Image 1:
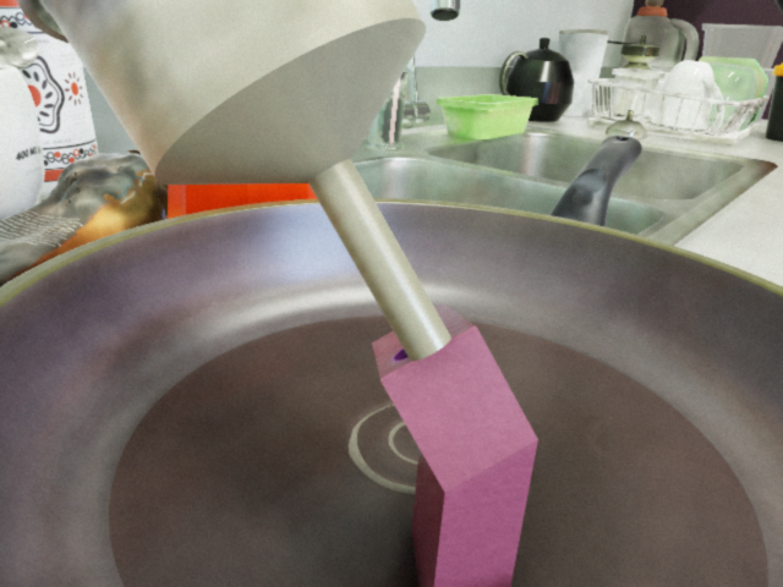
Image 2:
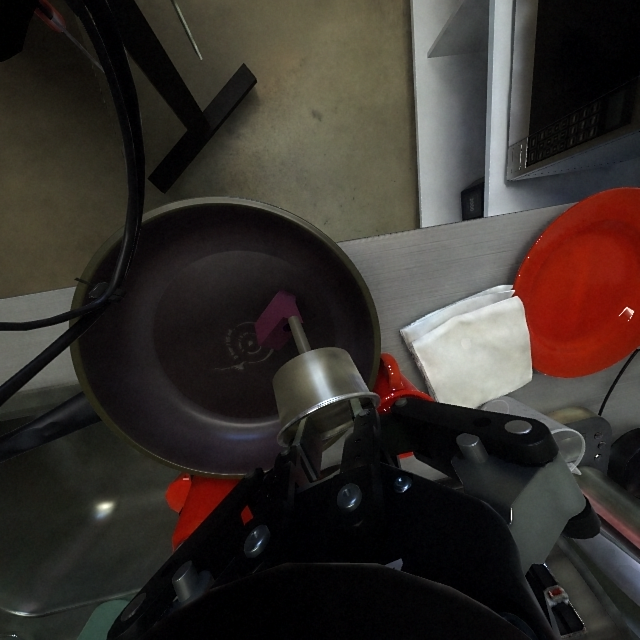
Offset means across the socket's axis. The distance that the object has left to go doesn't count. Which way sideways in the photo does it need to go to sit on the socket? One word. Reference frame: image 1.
left
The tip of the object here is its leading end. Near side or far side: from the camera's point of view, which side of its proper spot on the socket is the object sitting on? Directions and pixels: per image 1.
Near side
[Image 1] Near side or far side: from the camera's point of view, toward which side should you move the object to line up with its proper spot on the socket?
Far side
